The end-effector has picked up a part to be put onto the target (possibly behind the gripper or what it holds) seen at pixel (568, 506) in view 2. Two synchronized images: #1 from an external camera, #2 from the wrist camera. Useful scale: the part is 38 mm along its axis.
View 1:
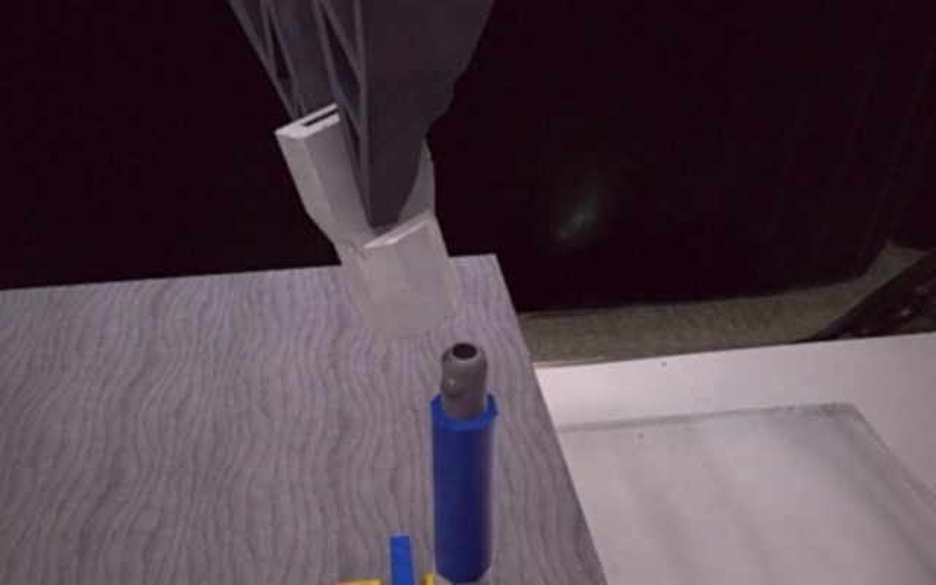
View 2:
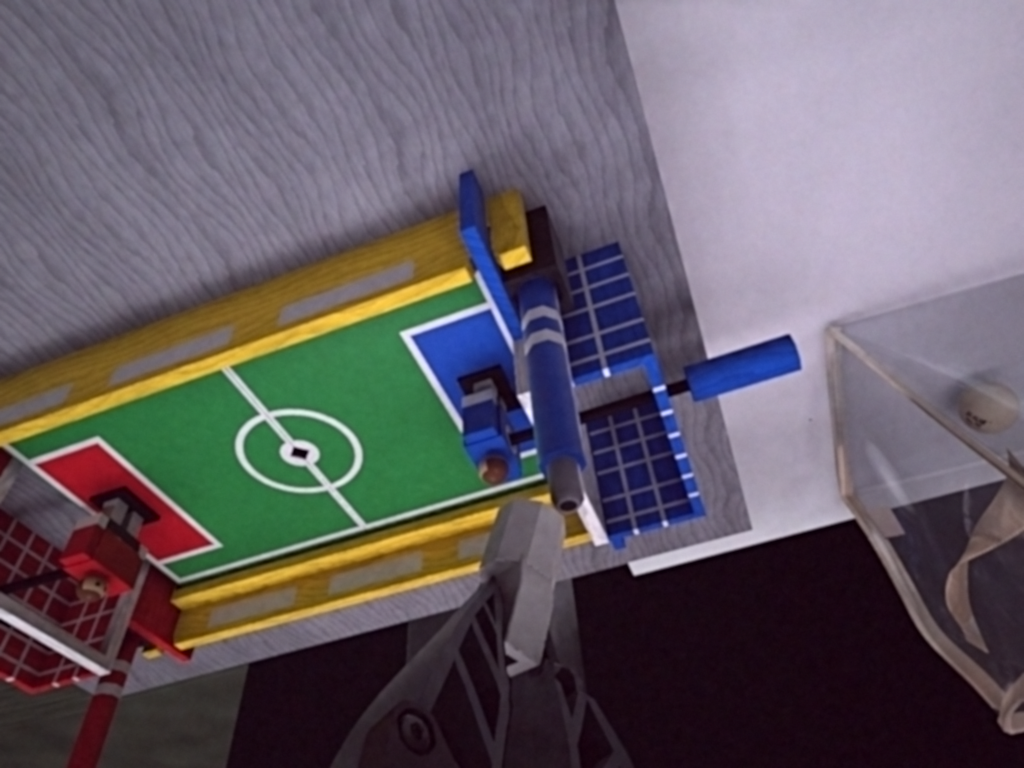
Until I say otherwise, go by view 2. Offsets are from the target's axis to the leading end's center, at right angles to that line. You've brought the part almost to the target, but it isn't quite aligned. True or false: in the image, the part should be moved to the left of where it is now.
False
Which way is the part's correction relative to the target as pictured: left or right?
Right
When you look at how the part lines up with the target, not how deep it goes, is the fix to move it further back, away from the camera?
Yes
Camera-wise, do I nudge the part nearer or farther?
farther
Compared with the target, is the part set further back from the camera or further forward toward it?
Further forward
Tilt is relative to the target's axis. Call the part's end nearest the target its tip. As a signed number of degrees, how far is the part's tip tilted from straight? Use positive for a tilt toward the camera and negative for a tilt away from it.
-3.9°
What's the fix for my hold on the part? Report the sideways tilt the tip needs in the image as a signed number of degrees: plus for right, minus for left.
-16.5°
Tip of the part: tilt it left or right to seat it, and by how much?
Left by 16.5°
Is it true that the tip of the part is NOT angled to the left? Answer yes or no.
yes
